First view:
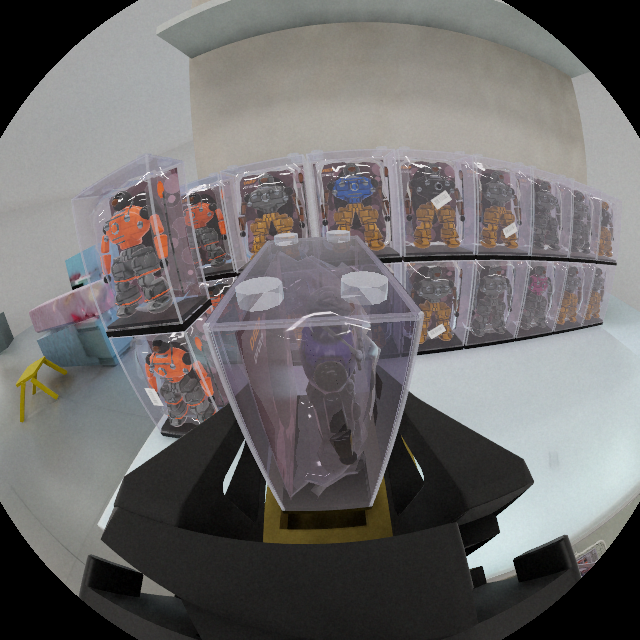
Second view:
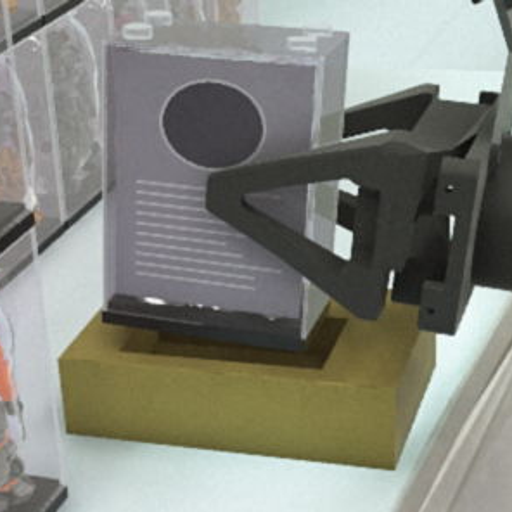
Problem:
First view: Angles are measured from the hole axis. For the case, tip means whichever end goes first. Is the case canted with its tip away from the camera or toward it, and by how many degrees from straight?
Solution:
Tip away from the camera, 4.5°

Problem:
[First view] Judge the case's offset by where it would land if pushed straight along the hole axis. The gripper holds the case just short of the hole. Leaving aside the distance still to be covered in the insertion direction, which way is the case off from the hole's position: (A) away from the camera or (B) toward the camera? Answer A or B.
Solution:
A

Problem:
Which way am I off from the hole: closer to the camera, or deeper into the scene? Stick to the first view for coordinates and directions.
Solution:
Deeper into the scene.

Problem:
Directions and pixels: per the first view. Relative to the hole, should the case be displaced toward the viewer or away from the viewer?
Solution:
Toward the viewer

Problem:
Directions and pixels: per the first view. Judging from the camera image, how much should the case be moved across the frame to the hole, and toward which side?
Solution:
3 mm toward the left

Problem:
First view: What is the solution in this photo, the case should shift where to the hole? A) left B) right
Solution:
A

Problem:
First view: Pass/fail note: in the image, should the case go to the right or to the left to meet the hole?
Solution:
To the left

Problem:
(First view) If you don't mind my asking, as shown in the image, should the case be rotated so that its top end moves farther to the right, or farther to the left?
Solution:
Its top end should move 2.9° farther to the left.
